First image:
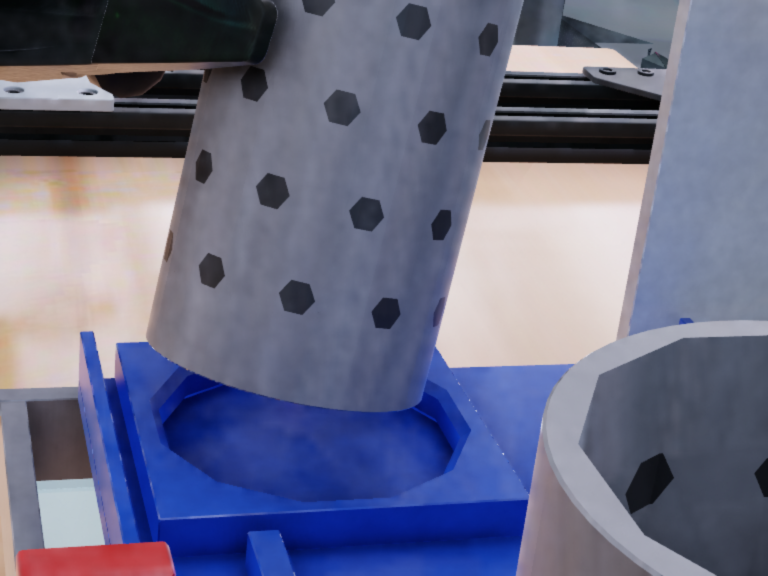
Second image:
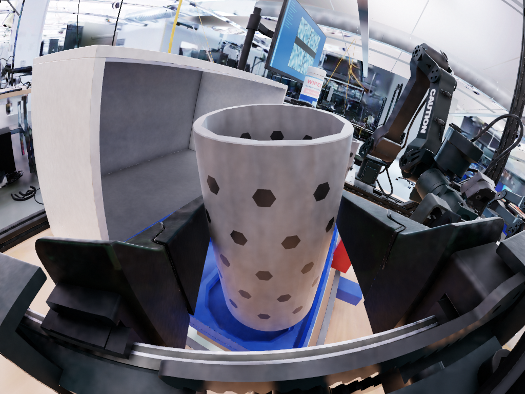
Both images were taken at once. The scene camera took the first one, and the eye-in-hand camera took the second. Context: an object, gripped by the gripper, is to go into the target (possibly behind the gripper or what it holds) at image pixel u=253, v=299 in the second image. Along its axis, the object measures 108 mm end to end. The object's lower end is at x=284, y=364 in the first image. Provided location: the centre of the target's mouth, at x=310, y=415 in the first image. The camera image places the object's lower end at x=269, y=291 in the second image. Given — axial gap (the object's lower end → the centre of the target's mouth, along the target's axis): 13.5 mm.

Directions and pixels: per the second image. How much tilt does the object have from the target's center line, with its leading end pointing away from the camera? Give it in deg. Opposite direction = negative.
10
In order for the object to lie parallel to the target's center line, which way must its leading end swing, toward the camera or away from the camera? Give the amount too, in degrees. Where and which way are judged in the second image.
10° toward
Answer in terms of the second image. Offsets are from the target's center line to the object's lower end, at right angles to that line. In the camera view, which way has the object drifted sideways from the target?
To the right
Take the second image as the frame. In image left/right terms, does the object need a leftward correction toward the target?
Yes
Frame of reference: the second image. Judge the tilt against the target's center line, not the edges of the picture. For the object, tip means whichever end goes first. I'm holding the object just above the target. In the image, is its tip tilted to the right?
Yes
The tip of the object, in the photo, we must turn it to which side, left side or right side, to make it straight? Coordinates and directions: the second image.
left
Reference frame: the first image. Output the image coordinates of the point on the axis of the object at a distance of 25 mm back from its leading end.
x=312, y=247
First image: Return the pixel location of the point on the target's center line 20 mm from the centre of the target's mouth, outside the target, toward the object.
x=319, y=330
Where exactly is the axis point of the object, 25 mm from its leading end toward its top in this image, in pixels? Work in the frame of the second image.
x=270, y=267
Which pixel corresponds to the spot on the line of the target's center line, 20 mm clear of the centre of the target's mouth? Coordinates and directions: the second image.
x=260, y=282
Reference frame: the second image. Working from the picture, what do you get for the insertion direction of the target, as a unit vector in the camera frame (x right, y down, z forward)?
[-0.25, 0.85, 0.46]
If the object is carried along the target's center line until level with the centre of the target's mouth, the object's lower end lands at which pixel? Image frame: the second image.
x=264, y=302
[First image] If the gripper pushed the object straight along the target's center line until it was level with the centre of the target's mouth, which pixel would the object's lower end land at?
x=279, y=421
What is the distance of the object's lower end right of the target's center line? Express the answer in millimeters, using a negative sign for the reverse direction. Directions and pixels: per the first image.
-6.3
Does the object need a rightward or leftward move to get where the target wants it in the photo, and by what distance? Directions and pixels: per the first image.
Rightward, 6.3 mm
